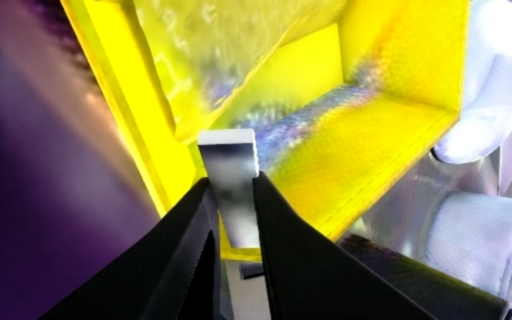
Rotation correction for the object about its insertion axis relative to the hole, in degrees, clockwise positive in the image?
-12
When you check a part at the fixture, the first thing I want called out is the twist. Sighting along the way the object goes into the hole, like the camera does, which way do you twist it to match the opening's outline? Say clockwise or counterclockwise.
counterclockwise
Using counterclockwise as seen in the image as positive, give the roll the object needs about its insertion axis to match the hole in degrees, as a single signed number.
12
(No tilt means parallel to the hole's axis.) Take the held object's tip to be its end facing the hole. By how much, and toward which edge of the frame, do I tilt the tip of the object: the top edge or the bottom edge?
11° toward the top edge
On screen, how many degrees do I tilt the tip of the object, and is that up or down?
11°, up
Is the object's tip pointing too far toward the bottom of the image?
Yes
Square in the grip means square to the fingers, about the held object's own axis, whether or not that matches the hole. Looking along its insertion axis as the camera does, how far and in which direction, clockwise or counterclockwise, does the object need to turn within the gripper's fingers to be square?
It needs to turn 6° counterclockwise in the fingers.
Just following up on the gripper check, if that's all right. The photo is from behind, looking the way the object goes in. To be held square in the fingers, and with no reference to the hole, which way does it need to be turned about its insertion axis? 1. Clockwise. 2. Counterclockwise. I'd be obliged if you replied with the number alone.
2
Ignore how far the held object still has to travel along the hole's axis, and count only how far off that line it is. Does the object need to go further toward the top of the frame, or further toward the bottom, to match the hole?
Further toward the bottom
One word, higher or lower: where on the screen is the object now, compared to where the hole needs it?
higher
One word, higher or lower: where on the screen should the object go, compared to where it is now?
lower
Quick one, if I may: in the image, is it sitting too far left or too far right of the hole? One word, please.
left
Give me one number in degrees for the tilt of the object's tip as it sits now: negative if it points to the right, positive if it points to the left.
-2°
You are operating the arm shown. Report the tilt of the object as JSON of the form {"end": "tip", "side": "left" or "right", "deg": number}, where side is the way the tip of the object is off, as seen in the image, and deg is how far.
{"end": "tip", "side": "right", "deg": 2}
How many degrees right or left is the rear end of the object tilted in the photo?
2° left.
